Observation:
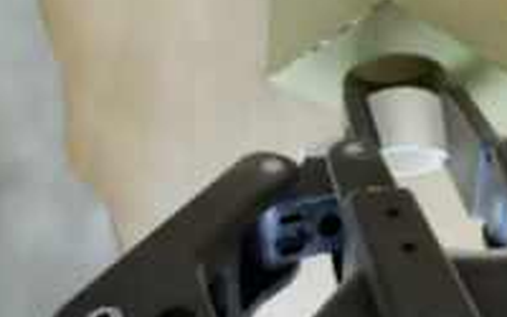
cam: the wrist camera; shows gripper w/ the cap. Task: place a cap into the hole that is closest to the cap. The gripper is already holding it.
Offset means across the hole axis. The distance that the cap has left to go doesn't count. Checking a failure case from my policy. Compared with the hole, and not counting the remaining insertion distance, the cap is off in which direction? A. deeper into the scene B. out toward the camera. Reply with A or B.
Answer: A
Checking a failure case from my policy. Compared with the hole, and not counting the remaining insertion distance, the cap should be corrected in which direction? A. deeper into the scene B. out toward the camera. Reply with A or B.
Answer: B
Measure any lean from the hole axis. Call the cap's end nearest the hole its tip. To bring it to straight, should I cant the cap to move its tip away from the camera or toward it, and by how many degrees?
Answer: Tip away from the camera, 5.7°
